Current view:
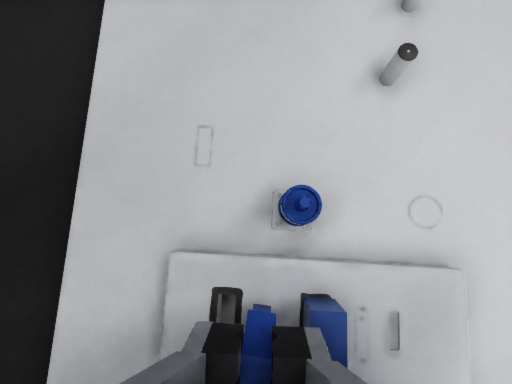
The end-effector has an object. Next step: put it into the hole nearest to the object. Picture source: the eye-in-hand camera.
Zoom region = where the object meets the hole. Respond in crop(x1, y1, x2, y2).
crop(200, 234, 350, 384)
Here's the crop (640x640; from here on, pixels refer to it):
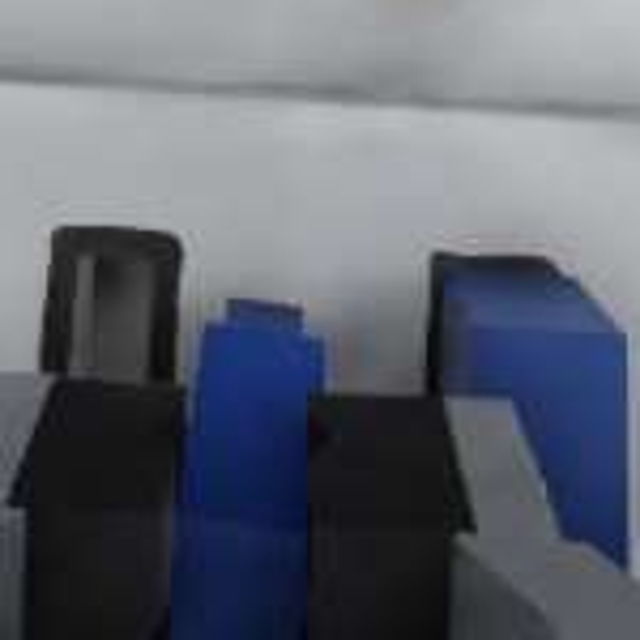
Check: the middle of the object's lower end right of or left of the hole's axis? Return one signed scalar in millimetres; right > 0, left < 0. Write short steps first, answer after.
Leading end at (251, 407), hole at (107, 366)
Gap along the axis ≈ 3.6 mm
Pushed straight in, it lands at (252, 392)
Its miss has a component of 146.8 px right
Scale that way ≈ 10.99 px/mm
Offset = 146.8 / 10.99 = 13.4 mm
Answer: 13.4
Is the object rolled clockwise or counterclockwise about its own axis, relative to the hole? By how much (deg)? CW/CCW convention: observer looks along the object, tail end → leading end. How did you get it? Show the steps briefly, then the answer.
Across its leading end, its midline runs from (213, 401) to (289, 413)
Matched to the hole, that would run from (213, 404) to (289, 410)
So it's rolled about 5° clockwise
Answer: 5 degrees clockwise
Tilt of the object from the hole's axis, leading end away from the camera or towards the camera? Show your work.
Leading end at (251, 407)
20 mm back along its center line: (240, 543)
If it were straight, that would be at (240, 515)
The difference has a component of 27.0 px away from the camera
At about 15.25 px/mm, that's 27.0 / 15.25 = 1.8 mm
Its tail end leans asin(1.8 / 20) = 5° that way, so its leading end points towards the camera
Answer: towards
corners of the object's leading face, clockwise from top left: (228, 295), (303, 307), (274, 520), (199, 508)
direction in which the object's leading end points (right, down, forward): [0.05, 0.05, 1.00]
